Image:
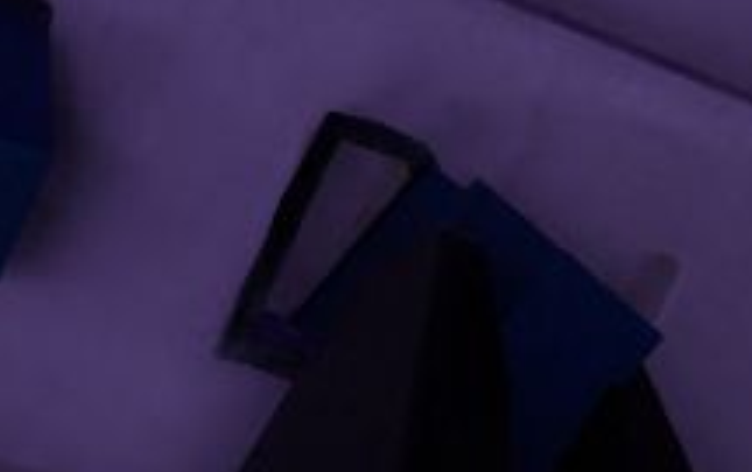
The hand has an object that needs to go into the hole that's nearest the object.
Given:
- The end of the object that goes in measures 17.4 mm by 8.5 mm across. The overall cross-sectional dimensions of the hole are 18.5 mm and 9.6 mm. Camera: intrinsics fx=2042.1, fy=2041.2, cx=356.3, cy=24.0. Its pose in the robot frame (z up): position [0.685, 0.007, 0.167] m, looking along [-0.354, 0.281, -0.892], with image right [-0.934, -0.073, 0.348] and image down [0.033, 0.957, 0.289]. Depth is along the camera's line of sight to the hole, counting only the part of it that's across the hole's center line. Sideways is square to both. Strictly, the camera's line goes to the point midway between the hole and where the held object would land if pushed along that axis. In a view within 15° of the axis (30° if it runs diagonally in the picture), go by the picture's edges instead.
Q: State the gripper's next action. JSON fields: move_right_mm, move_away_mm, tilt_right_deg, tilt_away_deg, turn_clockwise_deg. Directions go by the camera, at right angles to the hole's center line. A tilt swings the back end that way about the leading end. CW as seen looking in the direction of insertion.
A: {"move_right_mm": -2.4, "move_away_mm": -2.4, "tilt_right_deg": 0, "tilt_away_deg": 1, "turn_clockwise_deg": -17}
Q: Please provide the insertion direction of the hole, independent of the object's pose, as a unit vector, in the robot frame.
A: [0.00, 0.00, -1.00]
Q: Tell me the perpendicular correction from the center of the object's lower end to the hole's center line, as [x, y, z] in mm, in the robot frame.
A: [3.4, -0.2, 0.0]
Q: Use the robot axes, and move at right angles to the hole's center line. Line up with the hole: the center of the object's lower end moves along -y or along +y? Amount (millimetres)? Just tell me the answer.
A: -y, 0.2 mm
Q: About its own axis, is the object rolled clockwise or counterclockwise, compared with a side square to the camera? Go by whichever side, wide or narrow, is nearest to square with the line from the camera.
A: Counterclockwise
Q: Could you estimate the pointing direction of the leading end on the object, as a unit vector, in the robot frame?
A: [-0.01, 0.01, -1.00]
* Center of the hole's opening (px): (342, 256)
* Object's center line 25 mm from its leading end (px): (518, 403)
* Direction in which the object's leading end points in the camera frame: [-0.34, -0.28, 0.90]
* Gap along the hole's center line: 2.6 mm
